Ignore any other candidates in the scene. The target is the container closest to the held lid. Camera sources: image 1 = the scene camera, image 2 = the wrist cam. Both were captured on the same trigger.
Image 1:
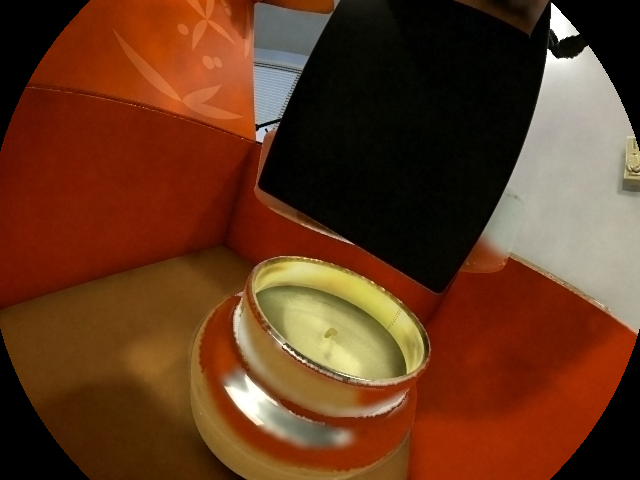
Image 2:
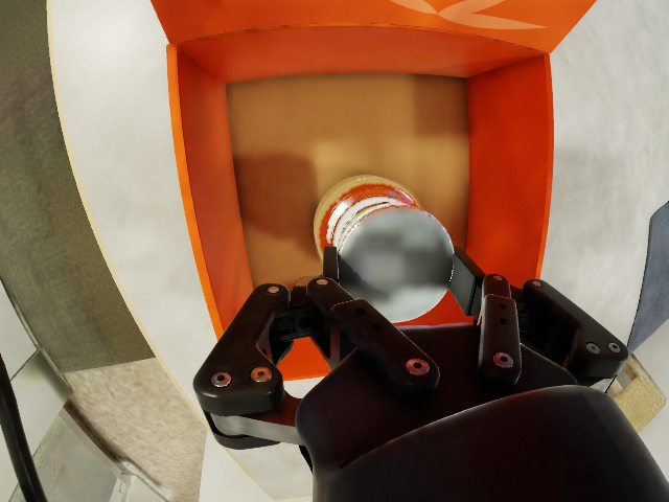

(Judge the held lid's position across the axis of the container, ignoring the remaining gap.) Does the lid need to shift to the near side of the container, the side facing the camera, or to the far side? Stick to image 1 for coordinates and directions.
far

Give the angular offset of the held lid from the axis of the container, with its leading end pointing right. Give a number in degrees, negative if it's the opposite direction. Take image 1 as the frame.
8.6

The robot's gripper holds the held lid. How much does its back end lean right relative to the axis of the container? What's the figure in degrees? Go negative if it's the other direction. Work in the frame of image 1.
-8.6

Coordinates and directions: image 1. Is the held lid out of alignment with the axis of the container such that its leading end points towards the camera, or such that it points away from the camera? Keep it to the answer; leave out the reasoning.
Away

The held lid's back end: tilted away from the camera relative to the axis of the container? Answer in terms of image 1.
No
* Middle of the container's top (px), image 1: [347, 304]
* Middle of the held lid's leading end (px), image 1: [384, 212]
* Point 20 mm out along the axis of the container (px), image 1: [378, 243]
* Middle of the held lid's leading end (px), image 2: [393, 260]
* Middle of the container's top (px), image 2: [383, 247]
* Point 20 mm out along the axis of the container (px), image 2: [392, 258]
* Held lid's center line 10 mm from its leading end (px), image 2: [397, 265]
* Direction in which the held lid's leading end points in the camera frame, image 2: [0.00, -0.19, 0.98]
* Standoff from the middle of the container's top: 28.1 mm
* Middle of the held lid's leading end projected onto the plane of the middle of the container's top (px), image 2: [380, 245]
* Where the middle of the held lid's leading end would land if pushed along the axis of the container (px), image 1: [340, 303]
